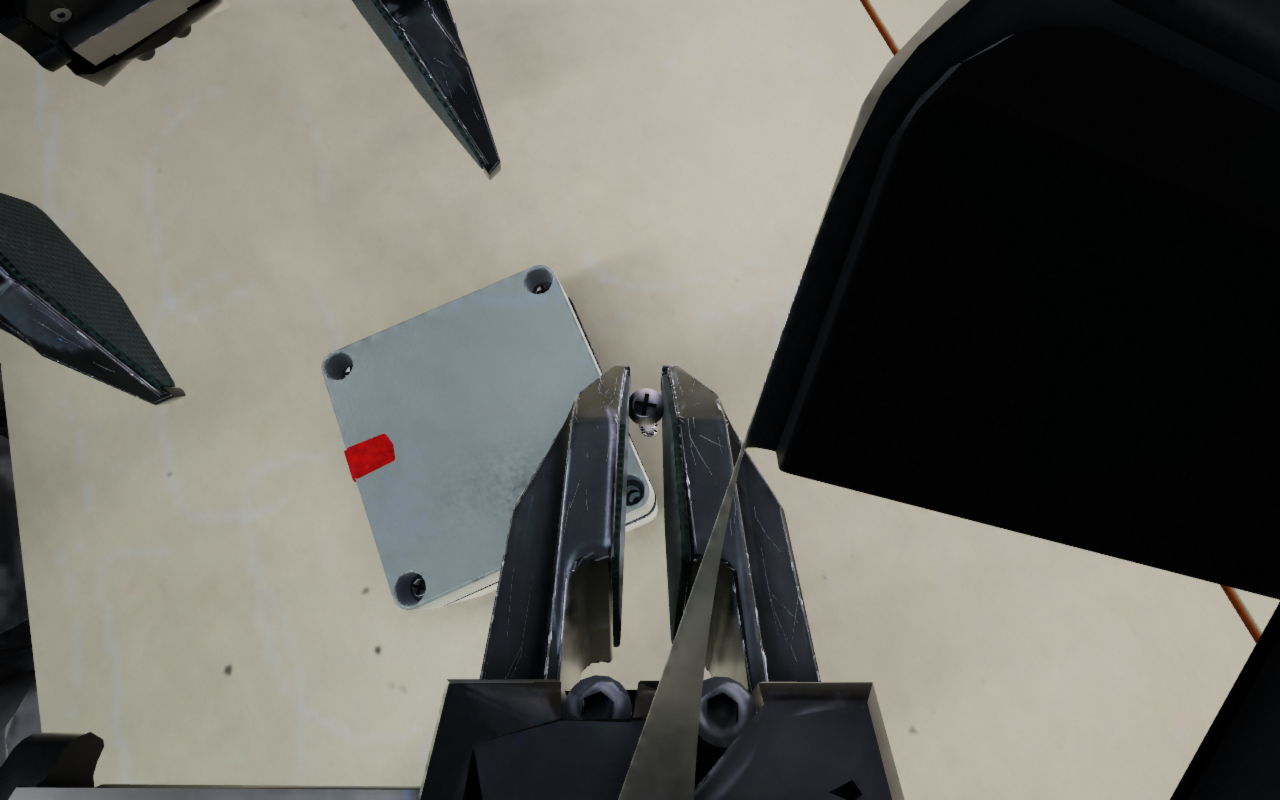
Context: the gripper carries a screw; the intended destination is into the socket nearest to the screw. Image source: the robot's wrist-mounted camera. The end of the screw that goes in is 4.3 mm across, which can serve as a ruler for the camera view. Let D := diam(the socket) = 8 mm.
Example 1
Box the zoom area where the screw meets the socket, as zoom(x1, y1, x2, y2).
zoom(530, 350, 730, 550)
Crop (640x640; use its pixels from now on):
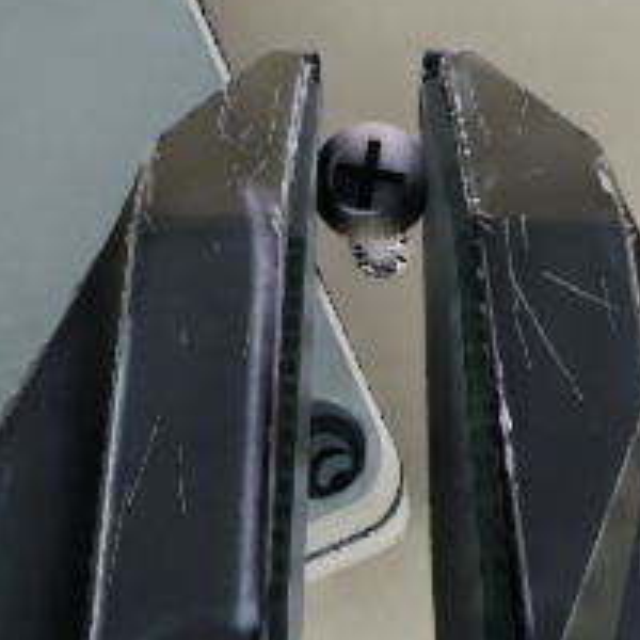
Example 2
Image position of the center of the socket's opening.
(317, 448)
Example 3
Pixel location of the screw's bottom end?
(382, 252)
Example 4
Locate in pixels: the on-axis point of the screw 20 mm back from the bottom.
(372, 189)
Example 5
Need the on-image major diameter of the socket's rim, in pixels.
99 px
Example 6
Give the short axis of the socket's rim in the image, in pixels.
96 px
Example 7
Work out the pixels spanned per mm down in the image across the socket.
12.0
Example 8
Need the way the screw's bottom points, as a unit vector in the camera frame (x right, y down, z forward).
[0.05, 0.24, 0.97]
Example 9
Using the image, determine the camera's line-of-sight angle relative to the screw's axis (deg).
11 degrees
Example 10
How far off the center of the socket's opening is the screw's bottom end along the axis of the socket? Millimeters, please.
Hard to tell from nearly end-on: probably 24 to 42 mm. A look from the side would settle it.
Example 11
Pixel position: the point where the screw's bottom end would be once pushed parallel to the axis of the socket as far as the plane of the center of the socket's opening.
(397, 321)
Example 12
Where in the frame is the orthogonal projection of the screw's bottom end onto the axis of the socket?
(285, 404)
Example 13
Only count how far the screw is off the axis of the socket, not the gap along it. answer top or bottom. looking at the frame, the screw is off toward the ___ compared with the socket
top
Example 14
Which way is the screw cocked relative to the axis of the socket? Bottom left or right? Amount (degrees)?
left, 1 degree
